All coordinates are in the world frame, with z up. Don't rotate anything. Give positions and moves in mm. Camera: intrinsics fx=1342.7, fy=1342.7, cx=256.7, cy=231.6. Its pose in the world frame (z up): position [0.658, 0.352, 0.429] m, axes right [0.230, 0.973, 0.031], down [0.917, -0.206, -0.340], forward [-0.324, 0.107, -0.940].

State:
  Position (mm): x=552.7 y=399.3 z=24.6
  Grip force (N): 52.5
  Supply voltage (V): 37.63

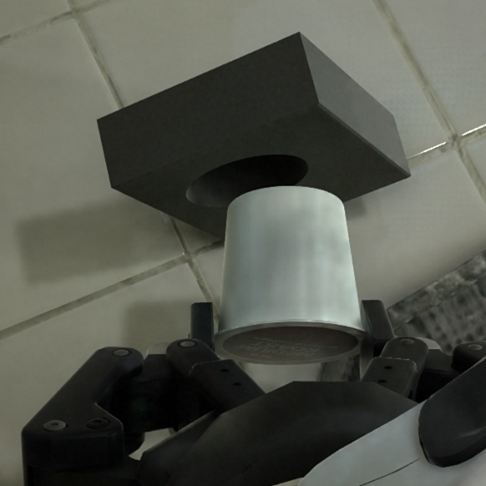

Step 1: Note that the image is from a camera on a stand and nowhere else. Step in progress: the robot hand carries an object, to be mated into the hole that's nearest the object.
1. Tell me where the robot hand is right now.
x=552.7 y=399.3 z=24.6
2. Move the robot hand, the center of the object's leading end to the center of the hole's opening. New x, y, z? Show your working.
Now at x=552.7 y=399.3 z=24.6
Move by x=-17.4 y=-7.6 z=-17.8
x: 552.7 - 17.4 = 535.3
y: 399.3 - 7.6 = 391.7
z: 24.6 - 17.8 = 6.8
Final answer: x=535.3 y=391.7 z=6.8
